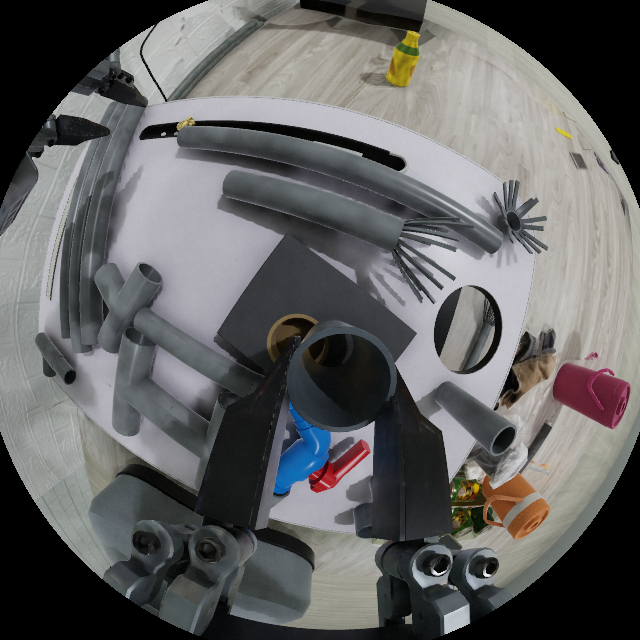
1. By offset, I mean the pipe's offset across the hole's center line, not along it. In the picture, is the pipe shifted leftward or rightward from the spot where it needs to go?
It's shifted rightward.

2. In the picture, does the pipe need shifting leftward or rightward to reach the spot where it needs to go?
It needs shifting leftward.

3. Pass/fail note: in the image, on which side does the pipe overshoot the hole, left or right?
Right

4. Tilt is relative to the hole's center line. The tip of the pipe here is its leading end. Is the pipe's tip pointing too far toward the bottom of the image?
Yes

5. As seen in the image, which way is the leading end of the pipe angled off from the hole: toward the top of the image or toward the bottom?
bottom

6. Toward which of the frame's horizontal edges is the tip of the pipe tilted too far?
Toward the bottom edge

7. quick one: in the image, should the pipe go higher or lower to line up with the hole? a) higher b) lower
b
